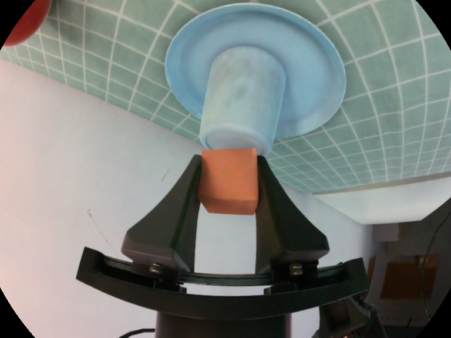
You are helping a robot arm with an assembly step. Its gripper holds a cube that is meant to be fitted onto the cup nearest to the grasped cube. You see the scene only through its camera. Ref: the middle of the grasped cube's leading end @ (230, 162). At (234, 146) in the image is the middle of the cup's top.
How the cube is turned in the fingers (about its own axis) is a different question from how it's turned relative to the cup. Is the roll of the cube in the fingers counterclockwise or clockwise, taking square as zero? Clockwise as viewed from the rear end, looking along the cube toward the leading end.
Counterclockwise
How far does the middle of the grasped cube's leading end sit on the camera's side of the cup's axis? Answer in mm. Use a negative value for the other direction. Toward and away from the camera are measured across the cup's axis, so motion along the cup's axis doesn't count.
+3.9
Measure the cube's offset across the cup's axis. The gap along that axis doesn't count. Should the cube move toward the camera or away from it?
away
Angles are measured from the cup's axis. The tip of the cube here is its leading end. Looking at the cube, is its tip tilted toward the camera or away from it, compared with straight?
away
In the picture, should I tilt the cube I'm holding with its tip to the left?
No
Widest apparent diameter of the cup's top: 72 px
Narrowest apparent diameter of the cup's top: 32 px
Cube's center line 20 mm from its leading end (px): (229, 188)
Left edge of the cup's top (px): (199, 139)
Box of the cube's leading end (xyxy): [201, 147, 256, 173]
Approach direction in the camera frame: [0.20, -0.93, 0.31]
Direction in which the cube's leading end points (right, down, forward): [0.04, -0.88, 0.47]
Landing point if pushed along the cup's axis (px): (234, 143)
